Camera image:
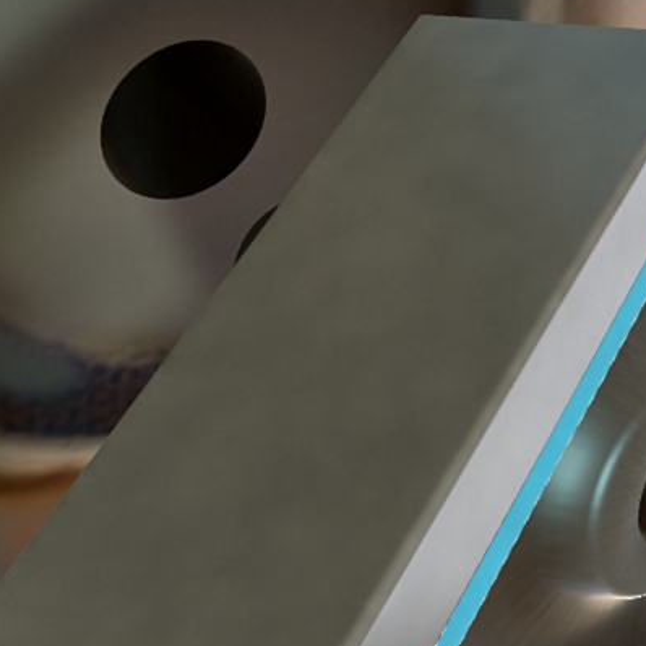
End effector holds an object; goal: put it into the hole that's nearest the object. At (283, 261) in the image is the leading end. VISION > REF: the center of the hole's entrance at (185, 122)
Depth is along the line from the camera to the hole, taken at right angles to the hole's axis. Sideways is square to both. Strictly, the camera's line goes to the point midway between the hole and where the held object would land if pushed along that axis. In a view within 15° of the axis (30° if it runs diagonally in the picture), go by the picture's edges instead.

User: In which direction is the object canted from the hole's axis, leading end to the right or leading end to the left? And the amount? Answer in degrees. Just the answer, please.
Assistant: left, 15 degrees
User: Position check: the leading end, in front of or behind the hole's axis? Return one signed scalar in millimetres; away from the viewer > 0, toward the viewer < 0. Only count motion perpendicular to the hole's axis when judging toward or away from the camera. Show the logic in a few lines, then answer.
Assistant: Leading end at (283, 261), hole at (185, 122)
Gap along the axis ≈ 25.6 mm
Pushed straight in, it lands at (188, 145)
Its miss has a component of 20.0 px away from the viewer
Scale that way ≈ 6.69 px/mm
Offset = 20.0 / 6.69 = 3.0 mm
So: +3.0
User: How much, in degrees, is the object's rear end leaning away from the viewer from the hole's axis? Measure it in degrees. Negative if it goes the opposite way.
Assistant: -3
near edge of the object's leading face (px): (248, 220)
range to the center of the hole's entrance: 16.7 cm
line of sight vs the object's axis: 44 degrees
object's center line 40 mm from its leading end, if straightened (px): (486, 508)
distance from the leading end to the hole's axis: 3.3 mm
